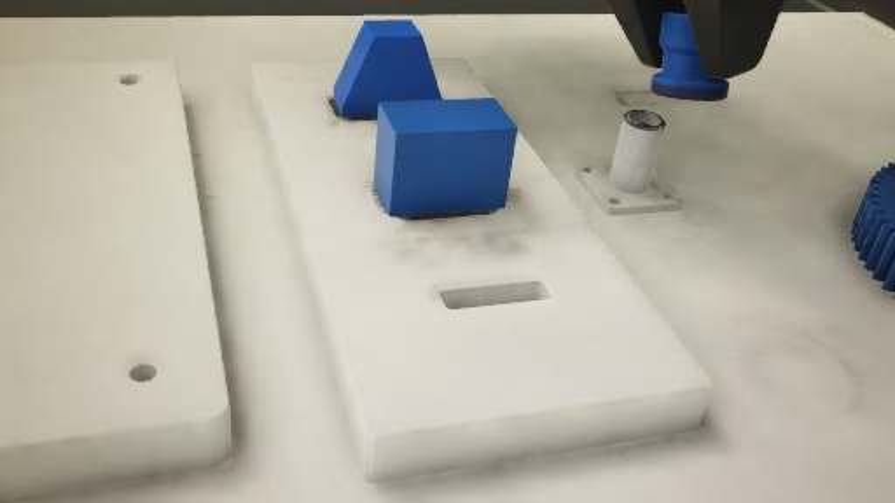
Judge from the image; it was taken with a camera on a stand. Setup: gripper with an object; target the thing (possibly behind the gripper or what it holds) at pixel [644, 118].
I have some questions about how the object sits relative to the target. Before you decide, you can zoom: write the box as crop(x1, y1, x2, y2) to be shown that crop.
crop(570, 0, 760, 190)
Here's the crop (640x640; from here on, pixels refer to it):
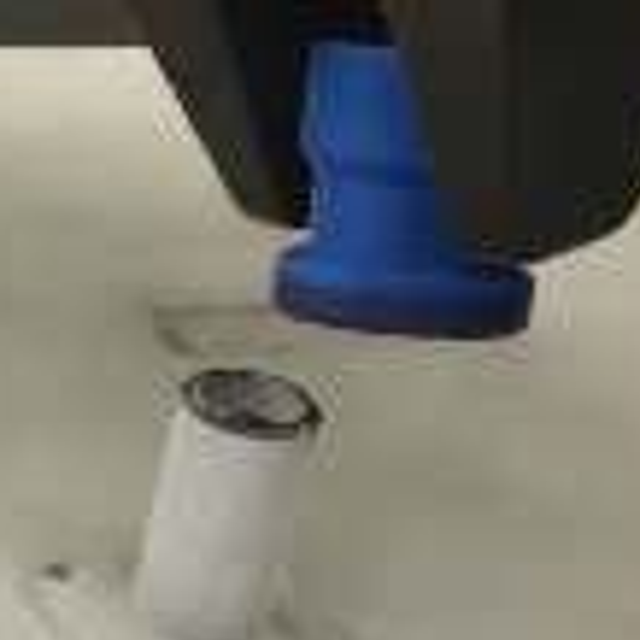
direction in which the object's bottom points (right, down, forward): [-0.06, 0.95, 0.31]
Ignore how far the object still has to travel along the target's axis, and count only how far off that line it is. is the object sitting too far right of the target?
yes
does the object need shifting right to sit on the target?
no
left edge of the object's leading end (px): [268, 308]
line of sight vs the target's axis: 66°
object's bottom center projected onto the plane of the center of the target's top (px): [367, 431]
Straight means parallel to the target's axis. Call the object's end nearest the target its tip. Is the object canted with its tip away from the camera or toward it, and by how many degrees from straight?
Tip toward the camera, 14°
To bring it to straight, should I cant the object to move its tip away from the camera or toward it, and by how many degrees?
Tip away from the camera, 14°
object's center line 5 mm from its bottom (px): [410, 230]
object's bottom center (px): [397, 320]
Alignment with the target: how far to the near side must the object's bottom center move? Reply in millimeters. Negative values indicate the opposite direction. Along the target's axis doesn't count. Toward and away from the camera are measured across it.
-1.0
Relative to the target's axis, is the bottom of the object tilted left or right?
right
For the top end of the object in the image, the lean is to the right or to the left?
left
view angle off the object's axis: 83°
